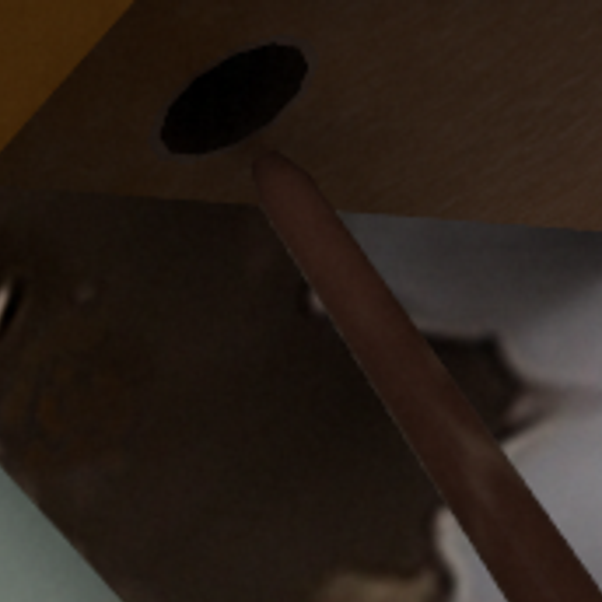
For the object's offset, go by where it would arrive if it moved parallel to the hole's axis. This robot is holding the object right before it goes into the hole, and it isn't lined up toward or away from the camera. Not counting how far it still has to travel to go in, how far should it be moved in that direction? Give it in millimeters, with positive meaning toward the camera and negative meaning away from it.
+6 mm
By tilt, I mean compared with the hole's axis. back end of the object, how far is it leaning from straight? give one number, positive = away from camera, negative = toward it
+4°
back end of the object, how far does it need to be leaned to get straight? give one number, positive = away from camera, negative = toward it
-4°
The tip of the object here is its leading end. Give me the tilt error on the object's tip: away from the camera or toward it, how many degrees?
Toward the camera, 4°
